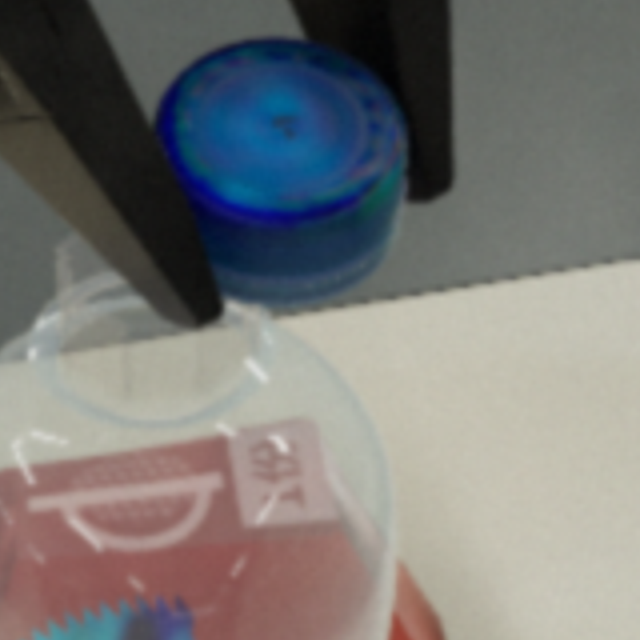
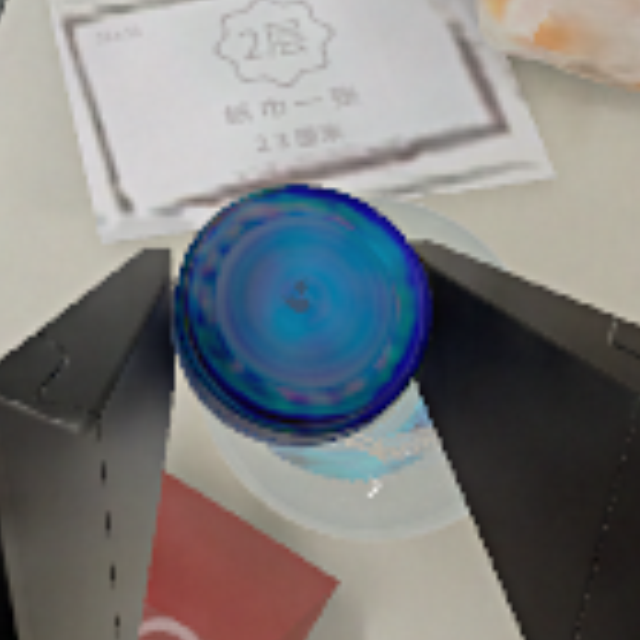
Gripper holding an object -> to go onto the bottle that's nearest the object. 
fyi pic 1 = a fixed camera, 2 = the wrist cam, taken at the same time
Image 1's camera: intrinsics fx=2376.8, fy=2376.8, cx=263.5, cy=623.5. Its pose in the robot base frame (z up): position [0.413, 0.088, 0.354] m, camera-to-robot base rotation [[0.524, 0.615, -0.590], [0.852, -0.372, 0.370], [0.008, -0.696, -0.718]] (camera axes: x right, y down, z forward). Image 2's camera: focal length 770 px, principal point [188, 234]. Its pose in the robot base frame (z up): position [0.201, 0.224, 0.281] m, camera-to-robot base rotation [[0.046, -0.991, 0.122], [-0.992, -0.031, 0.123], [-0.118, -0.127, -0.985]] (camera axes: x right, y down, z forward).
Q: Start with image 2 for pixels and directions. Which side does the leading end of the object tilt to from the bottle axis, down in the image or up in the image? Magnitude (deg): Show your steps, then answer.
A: Leading end at [289, 328]
10 mm back along its center line: [298, 310]
If it were straight, that would be at [290, 327]
The difference has a component of 16.9 px up in the image
At about 7.93 px/mm, that's 16.9 / 7.93 = 2.1 mm
Its tail end leans asin(2.1 / 10) = 12° that way, so its leading end points down in the image
=> down, 12 deg
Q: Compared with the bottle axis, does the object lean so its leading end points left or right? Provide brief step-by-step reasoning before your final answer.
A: Leading end at [289, 328]
10 mm back along its center line: [298, 310]
If it were straight, that would be at [290, 327]
The difference has a component of 8.7 px right
At about 7.95 px/mm, that's 8.7 / 7.95 = 1.1 mm
Its tail end leans asin(1.1 / 10) = 6° that way, so its leading end points left
=> left
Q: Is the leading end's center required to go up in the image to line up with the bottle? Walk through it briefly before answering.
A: Leading end at [289, 328], bottle at [394, 365]
Gap along the axis ≈ 6.0 mm
Pushed straight on, it lands at [289, 328]
Its miss has a component of 36.7 px up in the image
Scale that way ≈ 6.94 px/mm
Offset = 36.7 / 6.94 = 5.3 mm
=> no
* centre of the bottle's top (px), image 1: [156, 266]
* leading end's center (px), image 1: [275, 209]
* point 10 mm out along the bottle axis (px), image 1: [154, 202]
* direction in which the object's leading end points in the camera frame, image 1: [-0.04, 0.51, 0.86]
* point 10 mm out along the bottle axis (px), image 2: [405, 368]
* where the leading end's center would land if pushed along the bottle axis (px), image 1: [274, 247]
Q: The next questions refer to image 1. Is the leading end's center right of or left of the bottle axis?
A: right
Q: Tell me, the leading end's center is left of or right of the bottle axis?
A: right
